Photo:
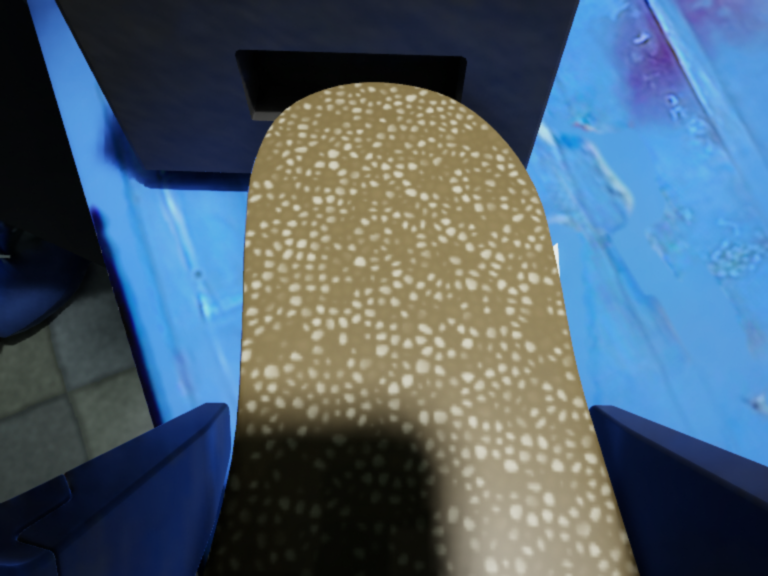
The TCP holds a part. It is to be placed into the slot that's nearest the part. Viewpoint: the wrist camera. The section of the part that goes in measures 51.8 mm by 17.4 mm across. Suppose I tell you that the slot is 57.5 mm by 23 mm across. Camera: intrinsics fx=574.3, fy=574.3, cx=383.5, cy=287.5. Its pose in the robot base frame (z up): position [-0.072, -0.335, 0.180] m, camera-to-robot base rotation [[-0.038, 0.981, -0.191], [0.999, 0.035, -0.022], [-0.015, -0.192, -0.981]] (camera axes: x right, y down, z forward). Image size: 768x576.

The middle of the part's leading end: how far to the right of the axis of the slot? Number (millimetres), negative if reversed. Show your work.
Leading end at (384, 107), slot at (352, 90)
Gap along the axis ≈ 3.2 mm
Pushed straight in, it lands at (385, 99)
Its miss has a component of 33.3 px to the right
Scale that way ≈ 3.8 px/mm
Offset = 33.3 / 3.8 = 8.8 mm
So: 8.8
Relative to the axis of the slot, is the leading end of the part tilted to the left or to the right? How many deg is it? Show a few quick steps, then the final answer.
Leading end at (384, 107)
50 mm back along its center line: (381, 267)
If it were straight, that would be at (375, 267)
The difference has a component of 5.8 px to the right
At about 4.58 px/mm, that's 5.8 / 4.58 = 1.3 mm
Its back end leans asin(1.3 / 50) = 1° that way, so its leading end points to the left
So: left, 1°
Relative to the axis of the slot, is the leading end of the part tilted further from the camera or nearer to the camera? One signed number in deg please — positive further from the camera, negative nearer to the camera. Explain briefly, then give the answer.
Leading end at (384, 107)
50 mm back along its center line: (381, 267)
If it were straight, that would be at (375, 267)
The difference has a component of 0.8 px nearer to the camera
At about 2.47 px/mm, that's 0.8 / 2.47 = 0.3 mm
Its back end leans asin(0.3 / 50) = 0° that way
So: 0
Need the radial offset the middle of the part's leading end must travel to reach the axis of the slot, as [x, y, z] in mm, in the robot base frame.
[-0.8, -8.6, 2.3]
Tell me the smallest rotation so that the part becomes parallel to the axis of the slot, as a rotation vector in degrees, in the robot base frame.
[0, 0, -1]
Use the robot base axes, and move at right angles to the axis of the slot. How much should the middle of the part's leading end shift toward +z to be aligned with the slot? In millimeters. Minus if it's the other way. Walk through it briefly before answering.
Move to the right ≈ -8.8 mm, along [0.03, 1.00, -0.08]
Move further from the camera ≈ -1.7 mm, along [0.33, -0.09, -0.94]
z: -8.8 × -0.08 + -1.7 × -0.94 = 2.3 mm
So: 2.3
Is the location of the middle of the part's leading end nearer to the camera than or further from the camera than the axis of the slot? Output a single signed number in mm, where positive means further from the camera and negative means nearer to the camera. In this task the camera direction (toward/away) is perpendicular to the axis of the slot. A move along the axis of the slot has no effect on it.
1.7
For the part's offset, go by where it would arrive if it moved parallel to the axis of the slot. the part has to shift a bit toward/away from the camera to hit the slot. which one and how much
toward, 1.7 mm
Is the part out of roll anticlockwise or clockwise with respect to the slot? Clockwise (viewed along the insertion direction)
clockwise
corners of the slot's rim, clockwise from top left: (233, 49), (467, 56), (457, 127), (251, 120)
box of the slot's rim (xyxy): [233, 49, 467, 127]
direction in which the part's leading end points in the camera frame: [0.02, -0.86, 0.51]
